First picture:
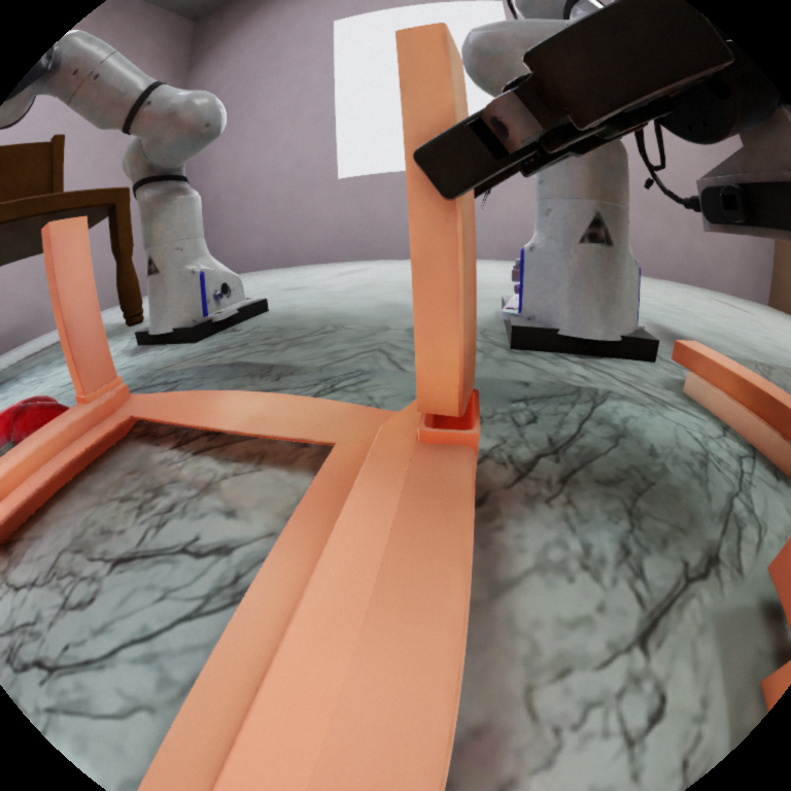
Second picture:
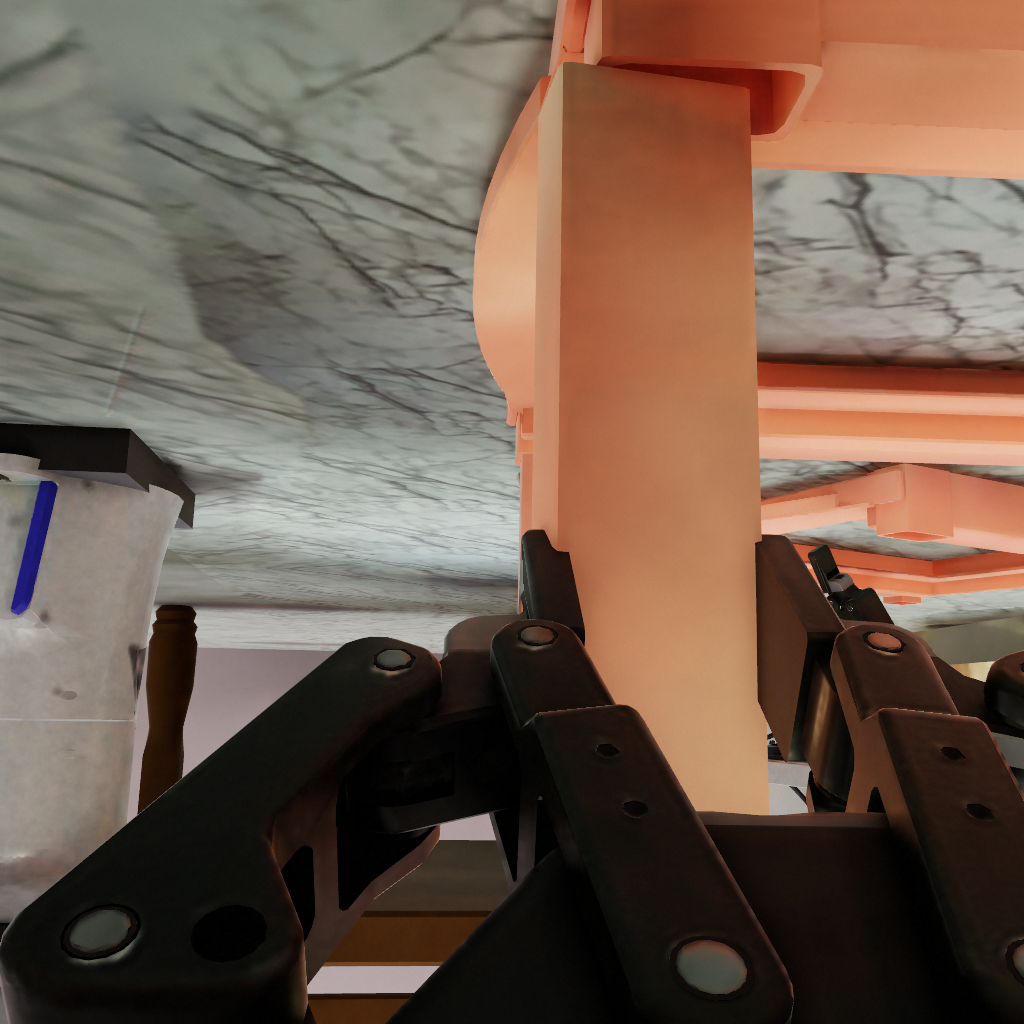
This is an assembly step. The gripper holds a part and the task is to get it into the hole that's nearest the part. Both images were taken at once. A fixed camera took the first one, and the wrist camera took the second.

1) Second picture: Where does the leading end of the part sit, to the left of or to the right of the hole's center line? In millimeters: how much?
Left, 10 mm
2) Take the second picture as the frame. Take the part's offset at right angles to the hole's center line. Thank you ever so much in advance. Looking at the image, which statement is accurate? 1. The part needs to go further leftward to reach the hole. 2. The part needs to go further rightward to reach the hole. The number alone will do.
2
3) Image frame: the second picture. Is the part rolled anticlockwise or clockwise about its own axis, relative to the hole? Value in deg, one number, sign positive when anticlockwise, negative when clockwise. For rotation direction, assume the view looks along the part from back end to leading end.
-9
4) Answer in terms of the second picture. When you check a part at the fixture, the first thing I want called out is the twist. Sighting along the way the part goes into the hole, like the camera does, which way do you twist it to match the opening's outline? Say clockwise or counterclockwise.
counterclockwise
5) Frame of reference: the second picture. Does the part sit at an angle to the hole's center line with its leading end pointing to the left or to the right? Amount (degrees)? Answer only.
0 degrees
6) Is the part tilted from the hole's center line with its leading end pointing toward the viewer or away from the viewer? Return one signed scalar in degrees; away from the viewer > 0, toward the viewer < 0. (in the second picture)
-1
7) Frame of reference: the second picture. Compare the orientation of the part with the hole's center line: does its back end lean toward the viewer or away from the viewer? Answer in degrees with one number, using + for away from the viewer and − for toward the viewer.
1
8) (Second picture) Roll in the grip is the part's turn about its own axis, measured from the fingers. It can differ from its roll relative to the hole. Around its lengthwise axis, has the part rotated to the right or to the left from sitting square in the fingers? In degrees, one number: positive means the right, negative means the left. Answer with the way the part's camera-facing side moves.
9
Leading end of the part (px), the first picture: [448, 395]
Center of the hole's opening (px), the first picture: [451, 407]
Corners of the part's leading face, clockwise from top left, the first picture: [436, 378], [475, 382], [462, 417], [415, 411]
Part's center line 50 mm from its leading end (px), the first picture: [447, 284]
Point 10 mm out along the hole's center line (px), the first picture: [452, 385]
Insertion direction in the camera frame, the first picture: [0.04, 0.90, 0.43]
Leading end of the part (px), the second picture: [641, 106]
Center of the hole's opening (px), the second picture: [697, 101]
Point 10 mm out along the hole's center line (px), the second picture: [698, 149]
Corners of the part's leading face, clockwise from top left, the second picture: [561, 60], [753, 88], [710, 146], [536, 123]
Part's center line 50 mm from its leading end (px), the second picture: [642, 359]
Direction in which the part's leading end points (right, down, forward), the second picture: [0.02, -0.98, 0.19]
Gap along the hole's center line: 0 mm
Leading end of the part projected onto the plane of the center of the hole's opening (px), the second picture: [641, 105]
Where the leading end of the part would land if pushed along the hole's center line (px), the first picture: [448, 396]
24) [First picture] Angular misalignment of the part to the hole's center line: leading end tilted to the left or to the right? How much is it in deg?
Right, 1 degree
